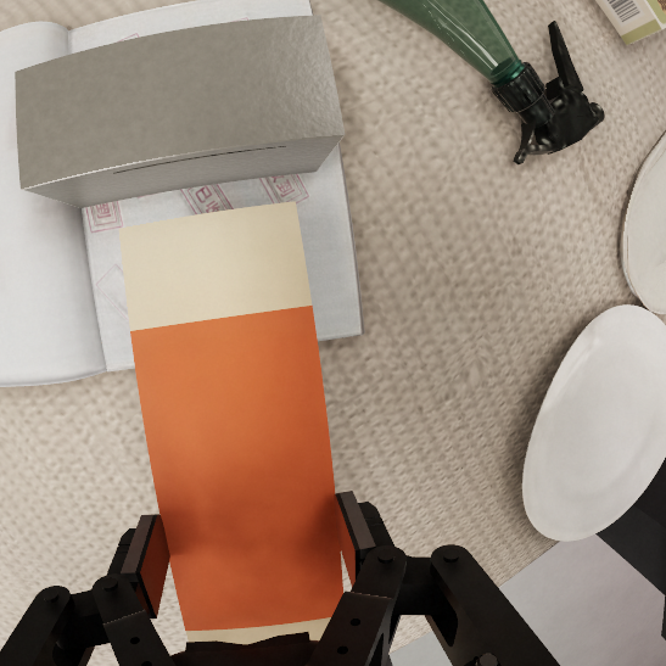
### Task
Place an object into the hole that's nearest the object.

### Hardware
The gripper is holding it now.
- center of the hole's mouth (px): [197, 157]
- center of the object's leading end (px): [205, 213]
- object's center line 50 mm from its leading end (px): [223, 346]
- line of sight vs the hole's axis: 75 degrees
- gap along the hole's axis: 23 mm
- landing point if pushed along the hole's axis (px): [197, 154]
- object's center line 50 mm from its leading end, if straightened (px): [223, 344]
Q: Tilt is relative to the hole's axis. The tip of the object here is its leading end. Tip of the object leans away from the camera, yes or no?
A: Yes
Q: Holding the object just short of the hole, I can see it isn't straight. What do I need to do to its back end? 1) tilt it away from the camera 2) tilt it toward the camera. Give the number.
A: 1
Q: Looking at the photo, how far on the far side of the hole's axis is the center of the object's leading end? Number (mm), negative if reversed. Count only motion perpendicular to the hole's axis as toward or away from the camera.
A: -5
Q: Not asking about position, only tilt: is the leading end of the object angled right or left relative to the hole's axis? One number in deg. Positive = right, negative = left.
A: 0
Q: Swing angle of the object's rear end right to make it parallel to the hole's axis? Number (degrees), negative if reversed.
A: 0
